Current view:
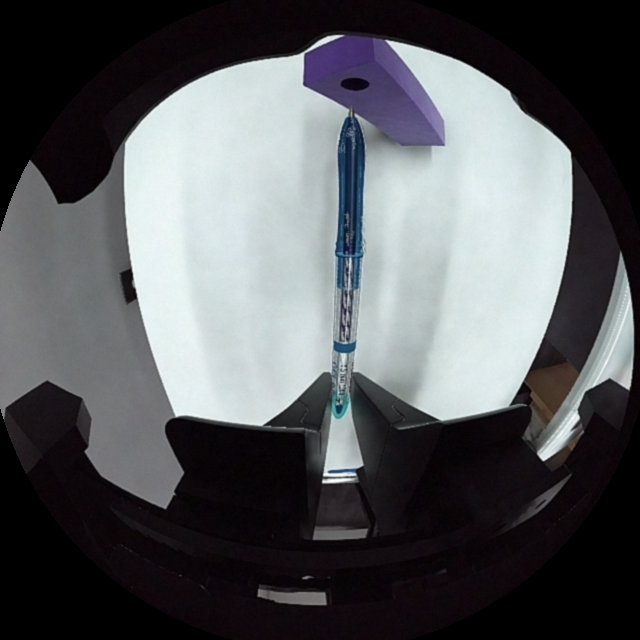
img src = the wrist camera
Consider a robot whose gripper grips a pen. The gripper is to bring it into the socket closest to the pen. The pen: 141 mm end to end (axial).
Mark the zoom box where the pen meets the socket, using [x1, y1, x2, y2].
[280, 20, 430, 170]
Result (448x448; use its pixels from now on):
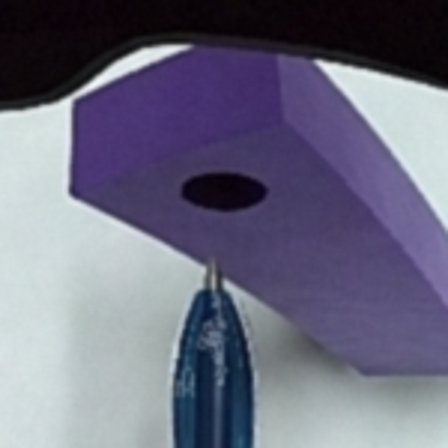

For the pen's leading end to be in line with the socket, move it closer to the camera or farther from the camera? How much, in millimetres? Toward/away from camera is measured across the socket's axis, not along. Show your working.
Leading end at [212, 256], socket at [224, 192]
Gap along the axis ≈ 12.9 mm
Pushed straight in, it lands at [210, 175]
Its miss has a component of 17.5 px closer to the camera
Scale that way ≈ 3.91 px/mm
Offset = 17.5 / 3.91 = 4.5 mm
Answer: Farther, 4.5 mm

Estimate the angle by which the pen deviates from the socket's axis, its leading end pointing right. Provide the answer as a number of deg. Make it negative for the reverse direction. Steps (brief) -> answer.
Leading end at [212, 256]
20 mm back along its center line: [213, 405]
If it were straight, that would be at [213, 404]
The difference has a component of 0.2 px right
At about 9.06 px/mm, that's 0.2 / 9.06 = 0.0 mm
Its rear end leans asin(0.0 / 20) = 0° that way
Answer: 0

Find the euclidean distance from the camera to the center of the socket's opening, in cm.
10.0 cm

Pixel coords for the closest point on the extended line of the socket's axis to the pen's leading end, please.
[226, 272]
